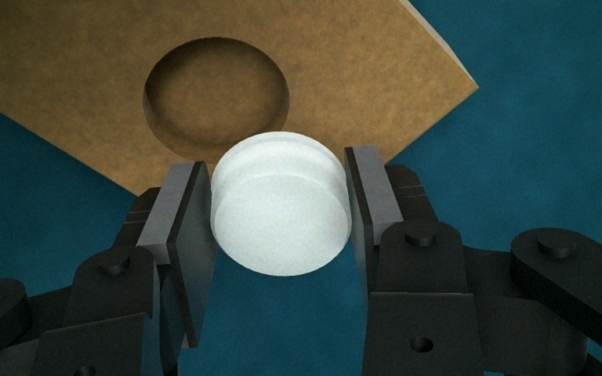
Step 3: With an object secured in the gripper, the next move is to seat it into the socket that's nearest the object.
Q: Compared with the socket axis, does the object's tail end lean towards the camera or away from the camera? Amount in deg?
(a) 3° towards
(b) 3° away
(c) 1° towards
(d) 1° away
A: a

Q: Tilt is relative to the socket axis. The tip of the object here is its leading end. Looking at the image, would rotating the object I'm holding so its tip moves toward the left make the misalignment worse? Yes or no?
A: No

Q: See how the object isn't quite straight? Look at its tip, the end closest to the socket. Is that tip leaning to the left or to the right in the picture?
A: Right

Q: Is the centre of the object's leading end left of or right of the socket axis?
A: Right

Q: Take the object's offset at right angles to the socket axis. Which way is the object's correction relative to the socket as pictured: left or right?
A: Left

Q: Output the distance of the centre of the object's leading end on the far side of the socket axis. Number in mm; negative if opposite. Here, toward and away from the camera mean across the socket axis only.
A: 10

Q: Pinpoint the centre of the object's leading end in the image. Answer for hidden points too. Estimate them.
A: (279, 187)

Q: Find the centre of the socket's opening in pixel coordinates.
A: (217, 105)

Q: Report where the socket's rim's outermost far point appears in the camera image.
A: (225, 163)

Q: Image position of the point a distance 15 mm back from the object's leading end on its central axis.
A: (279, 228)

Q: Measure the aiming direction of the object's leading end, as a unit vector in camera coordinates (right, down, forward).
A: [-0.03, -0.57, 0.82]

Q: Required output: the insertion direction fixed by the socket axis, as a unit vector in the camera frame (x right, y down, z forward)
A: [-0.13, -0.61, 0.78]

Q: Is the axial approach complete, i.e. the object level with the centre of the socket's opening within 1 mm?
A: No

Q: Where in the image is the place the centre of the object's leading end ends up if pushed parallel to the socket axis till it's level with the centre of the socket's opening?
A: (270, 133)

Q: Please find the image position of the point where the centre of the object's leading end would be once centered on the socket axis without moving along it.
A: (220, 158)
